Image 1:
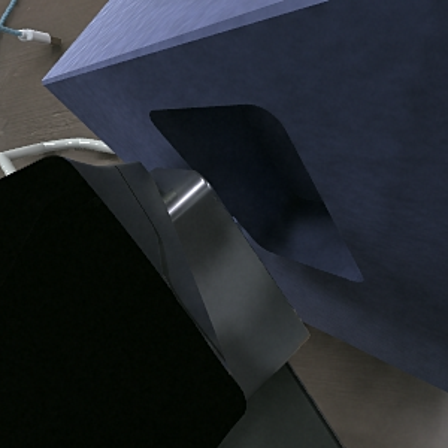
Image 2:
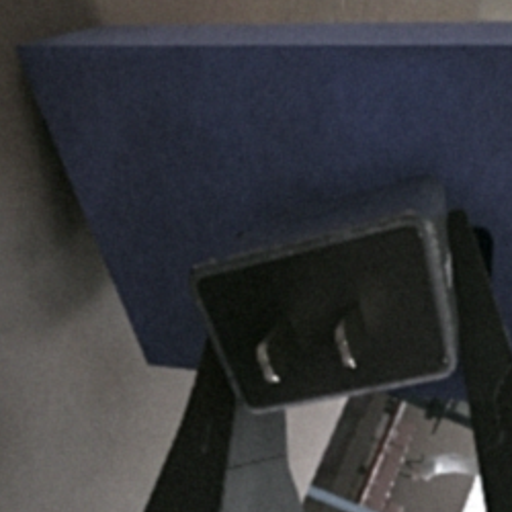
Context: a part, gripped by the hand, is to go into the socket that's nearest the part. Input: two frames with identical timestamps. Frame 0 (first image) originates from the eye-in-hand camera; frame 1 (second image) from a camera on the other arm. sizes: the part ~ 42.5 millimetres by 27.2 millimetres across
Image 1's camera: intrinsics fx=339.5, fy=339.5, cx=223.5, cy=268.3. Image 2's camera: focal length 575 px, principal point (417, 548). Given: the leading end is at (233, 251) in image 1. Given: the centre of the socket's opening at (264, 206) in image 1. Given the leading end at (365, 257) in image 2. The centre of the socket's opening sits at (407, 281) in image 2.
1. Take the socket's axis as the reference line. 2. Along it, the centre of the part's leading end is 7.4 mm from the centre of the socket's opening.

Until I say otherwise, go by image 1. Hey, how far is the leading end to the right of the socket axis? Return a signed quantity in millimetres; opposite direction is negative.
-0.2
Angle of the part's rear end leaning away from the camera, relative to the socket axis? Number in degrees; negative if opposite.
-0.7
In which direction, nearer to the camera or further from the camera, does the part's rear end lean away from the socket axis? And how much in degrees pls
0.7 degrees nearer
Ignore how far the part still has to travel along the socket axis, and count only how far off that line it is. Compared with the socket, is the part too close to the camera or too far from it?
Too far
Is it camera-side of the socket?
No.
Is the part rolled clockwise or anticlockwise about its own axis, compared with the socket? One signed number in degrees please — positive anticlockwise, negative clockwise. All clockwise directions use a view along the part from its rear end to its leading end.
12.6
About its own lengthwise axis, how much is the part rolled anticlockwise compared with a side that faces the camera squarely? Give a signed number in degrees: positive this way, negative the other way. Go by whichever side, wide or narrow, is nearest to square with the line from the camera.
-29.1
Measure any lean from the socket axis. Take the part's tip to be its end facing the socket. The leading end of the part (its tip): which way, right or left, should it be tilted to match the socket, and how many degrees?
Left, 13.9°
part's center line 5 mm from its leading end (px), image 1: (216, 267)
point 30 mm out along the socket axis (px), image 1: (170, 350)
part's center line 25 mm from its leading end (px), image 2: (349, 284)
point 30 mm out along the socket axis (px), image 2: (373, 338)
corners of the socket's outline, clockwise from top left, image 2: (319, 217), (494, 227), (487, 340), (335, 326)
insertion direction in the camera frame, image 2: [0.24, -0.72, 0.65]
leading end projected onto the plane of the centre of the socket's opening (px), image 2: (374, 245)
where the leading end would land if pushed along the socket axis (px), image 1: (252, 222)
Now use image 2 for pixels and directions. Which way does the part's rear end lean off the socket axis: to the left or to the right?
right
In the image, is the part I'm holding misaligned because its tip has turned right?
No
